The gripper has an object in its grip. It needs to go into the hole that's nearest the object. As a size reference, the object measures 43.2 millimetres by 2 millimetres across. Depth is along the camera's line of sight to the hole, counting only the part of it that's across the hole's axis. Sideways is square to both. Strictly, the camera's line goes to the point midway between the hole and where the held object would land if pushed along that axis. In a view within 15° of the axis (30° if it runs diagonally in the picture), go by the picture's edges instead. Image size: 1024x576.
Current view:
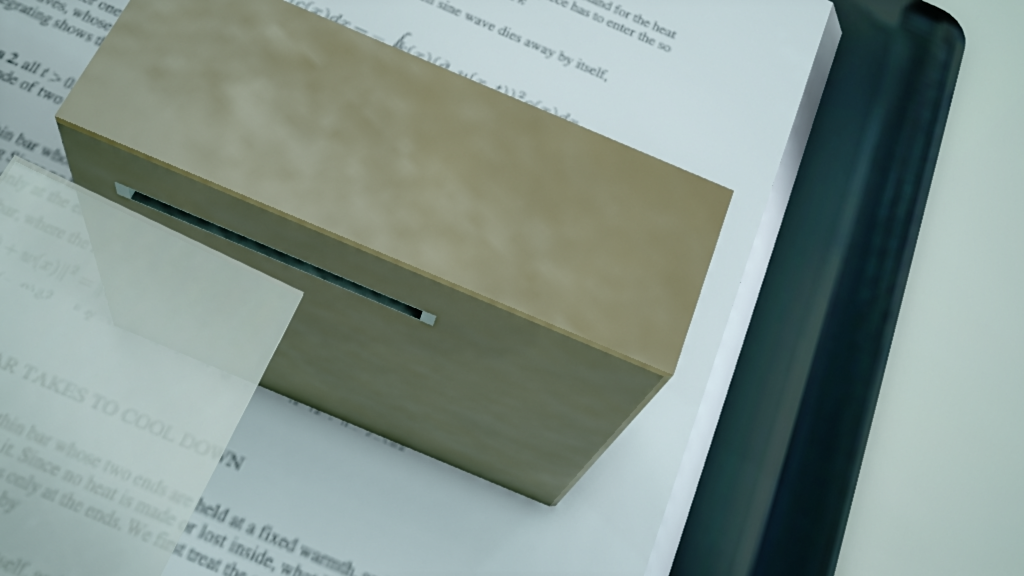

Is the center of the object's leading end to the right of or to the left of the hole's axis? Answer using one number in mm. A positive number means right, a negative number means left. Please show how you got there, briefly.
Leading end at (161, 227), hole at (275, 254)
Gap along the axis ≈ 3.3 mm
Pushed straight in, it lands at (172, 208)
Its miss has a component of 113.0 px left
Scale that way ≈ 7.29 px/mm
Offset = 113.0 / 7.29 = 15.5 mm
So: -15.5
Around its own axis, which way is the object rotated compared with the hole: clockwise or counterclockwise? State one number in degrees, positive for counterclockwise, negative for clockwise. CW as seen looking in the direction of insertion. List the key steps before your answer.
Across its leading end, its midline runs from (15, 158) to (302, 294)
Matched to the hole, that would run from (17, 166) to (304, 288)
So it's rolled about 6° clockwise
So: -6
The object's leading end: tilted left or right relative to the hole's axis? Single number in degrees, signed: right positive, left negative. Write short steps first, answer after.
Leading end at (161, 227)
30 mm back along its center line: (50, 415)
If it were straight, that would be at (52, 417)
The difference has a component of 2.0 px left
At about 8.1 px/mm, that's 2.0 / 8.1 = 0.2 mm
Its back end leans asin(0.2 / 30) = 0° that way
So: 0
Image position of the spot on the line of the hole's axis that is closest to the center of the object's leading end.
(265, 273)
